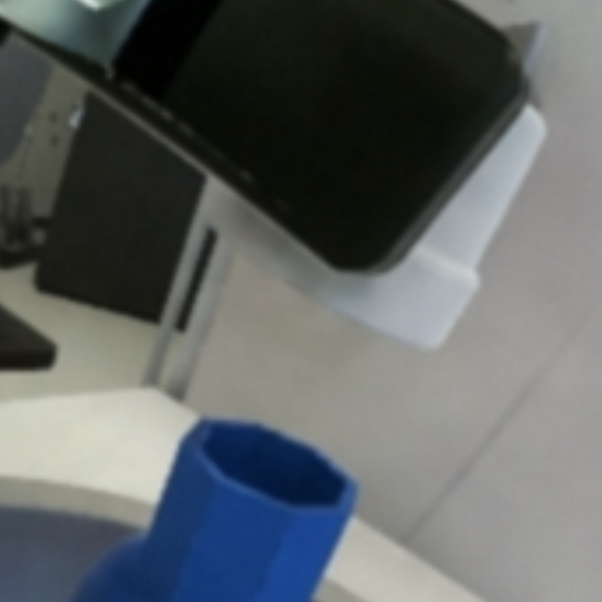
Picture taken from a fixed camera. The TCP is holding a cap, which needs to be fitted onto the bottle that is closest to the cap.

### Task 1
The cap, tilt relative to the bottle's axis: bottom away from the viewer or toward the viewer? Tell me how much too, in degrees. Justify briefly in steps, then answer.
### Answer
If it were straight, the cap would be seen about 82° from end-on
It's seen about 80° from end-on
Its rear end leans 82 - 80 = 2° toward the viewer, so its bottom points away from the viewer
So: 2 degrees away
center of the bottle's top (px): (273, 462)
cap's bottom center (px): (323, 274)
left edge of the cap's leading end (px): (205, 209)
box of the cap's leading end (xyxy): [202, 208, 438, 351]
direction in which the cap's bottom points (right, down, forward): [-0.45, 0.77, 0.45]
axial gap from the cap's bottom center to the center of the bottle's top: 20.5 mm
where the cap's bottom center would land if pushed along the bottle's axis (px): (249, 462)
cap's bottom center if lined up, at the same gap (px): (347, 280)
